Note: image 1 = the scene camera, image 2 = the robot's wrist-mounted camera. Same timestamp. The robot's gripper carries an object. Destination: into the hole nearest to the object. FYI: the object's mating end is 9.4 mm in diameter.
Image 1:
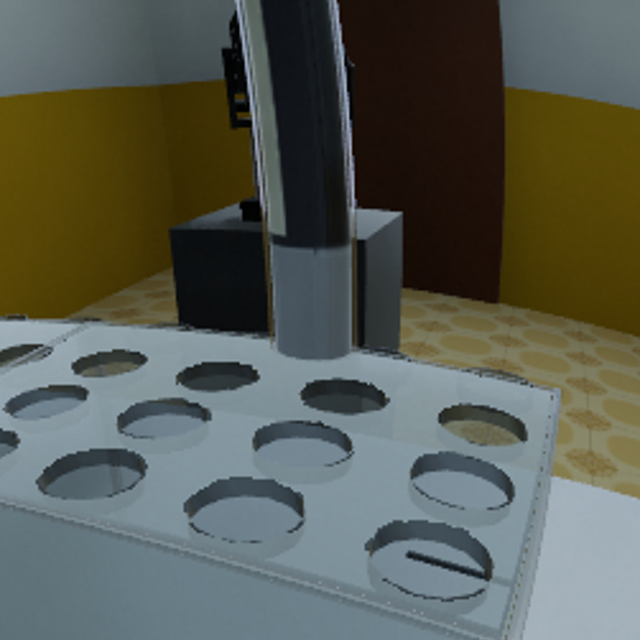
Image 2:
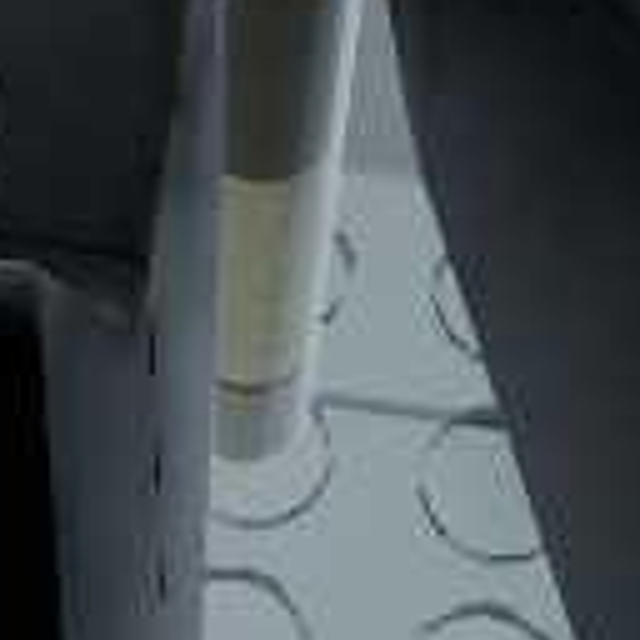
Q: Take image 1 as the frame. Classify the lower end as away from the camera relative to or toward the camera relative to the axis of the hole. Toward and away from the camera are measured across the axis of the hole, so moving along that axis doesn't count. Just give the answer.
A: Away
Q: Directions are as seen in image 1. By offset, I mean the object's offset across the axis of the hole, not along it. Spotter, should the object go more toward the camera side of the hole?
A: Yes
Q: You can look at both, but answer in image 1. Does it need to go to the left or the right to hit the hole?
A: left
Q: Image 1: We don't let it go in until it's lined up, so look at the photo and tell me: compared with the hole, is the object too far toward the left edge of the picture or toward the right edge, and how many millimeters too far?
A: Toward the right edge, 1 mm
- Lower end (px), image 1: [313, 347]
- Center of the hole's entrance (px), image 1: [302, 443]
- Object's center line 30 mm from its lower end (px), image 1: [295, 68]
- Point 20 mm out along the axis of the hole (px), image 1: [301, 272]
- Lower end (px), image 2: [244, 407]
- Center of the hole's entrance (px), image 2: [253, 446]
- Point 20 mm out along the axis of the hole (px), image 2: [257, 334]
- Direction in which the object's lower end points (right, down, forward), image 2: [0.00, 0.63, 0.78]
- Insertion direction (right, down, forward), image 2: [0.01, 0.62, 0.78]
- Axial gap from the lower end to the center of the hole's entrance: 11 mm
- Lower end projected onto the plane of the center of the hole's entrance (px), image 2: [243, 466]
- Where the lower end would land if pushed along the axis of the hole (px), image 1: [312, 438]
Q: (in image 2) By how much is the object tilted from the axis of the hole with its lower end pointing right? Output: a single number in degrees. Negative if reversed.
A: -1
